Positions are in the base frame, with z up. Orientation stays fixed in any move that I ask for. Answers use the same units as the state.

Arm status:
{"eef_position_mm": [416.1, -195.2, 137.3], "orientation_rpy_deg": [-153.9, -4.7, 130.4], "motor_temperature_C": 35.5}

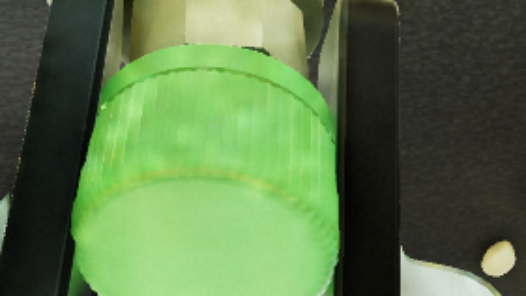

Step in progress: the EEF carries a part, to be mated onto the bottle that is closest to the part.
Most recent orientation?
[-153.9, -4.7, 130.4]
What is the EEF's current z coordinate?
137.3 mm
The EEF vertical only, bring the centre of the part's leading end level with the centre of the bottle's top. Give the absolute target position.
[416.1, -195.2, 134.0]
